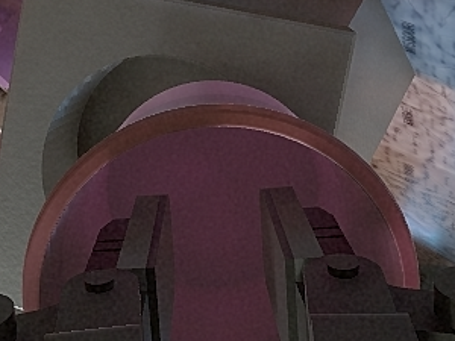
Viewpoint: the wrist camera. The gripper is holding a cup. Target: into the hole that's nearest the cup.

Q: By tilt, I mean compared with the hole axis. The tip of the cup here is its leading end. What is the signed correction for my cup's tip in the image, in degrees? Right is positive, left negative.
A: 8.9°
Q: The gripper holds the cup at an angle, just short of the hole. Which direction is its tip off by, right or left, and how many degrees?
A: Left, 8.9 degrees
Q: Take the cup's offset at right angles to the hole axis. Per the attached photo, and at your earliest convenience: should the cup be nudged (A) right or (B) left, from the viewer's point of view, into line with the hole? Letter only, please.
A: B
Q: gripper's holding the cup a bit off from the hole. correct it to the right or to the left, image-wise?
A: to the left
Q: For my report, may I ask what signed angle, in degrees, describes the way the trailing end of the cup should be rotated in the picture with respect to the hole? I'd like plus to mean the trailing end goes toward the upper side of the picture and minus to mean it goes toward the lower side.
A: +6.9°
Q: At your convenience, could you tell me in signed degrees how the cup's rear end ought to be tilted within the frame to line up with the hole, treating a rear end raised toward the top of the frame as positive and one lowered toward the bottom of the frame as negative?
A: +6.9°
